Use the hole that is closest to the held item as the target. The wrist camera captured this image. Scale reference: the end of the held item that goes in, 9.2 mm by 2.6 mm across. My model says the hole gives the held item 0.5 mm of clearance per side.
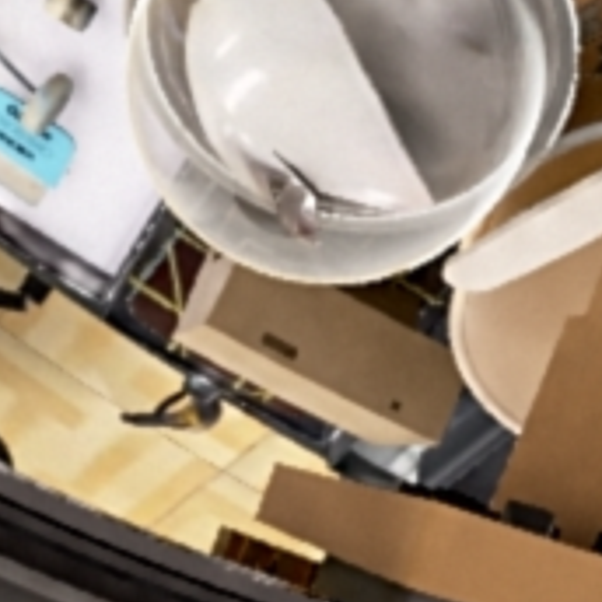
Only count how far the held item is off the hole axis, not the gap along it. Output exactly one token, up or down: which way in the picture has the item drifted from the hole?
up
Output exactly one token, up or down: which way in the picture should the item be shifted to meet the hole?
down
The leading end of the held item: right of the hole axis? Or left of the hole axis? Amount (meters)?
0.0015 m left
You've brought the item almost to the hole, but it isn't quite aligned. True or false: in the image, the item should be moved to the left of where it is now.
False
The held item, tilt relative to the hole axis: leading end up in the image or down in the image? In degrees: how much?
8 deg down
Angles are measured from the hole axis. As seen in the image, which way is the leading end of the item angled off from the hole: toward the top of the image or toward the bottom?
bottom
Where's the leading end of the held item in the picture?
(455, 280)
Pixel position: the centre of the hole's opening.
(279, 346)
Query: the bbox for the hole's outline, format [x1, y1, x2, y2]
[260, 332, 297, 360]
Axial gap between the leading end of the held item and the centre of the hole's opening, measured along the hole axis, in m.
Can't tell exactly from nearly end-on: probably 0.1100 to 0.1410 m. A side view would settle it.
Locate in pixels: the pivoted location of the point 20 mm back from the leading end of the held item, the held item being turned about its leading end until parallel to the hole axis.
(509, 262)
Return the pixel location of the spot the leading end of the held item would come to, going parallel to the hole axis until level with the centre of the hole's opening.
(274, 339)
